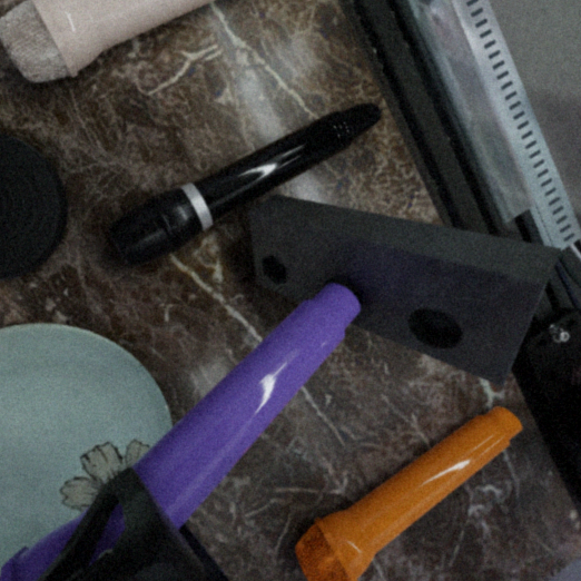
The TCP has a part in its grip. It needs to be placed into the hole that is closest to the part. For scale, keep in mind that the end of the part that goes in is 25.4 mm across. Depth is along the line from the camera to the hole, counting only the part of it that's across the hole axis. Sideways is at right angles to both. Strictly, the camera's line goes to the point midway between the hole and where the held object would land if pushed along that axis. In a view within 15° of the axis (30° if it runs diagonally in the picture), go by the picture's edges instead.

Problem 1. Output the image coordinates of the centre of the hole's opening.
[341, 294]
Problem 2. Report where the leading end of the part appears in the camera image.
[342, 298]
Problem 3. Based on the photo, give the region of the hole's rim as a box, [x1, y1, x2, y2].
[323, 277, 360, 312]
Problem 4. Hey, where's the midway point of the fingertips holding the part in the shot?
[145, 503]
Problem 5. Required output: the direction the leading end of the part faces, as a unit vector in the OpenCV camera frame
[0.72, -0.59, 0.37]
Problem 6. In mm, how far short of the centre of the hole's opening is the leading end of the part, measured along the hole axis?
6 mm
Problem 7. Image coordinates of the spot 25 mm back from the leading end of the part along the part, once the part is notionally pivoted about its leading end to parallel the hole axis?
[320, 320]
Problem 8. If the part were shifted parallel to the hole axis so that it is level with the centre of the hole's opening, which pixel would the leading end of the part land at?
[347, 293]
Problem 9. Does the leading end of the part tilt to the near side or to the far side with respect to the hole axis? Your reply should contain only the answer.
Near side
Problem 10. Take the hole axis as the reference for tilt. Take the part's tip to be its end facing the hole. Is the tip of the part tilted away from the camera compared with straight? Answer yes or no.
no
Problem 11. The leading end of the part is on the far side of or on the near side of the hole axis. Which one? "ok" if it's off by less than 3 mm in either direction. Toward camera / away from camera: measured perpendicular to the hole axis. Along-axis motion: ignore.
Near side
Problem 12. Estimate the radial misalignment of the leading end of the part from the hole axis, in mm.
5
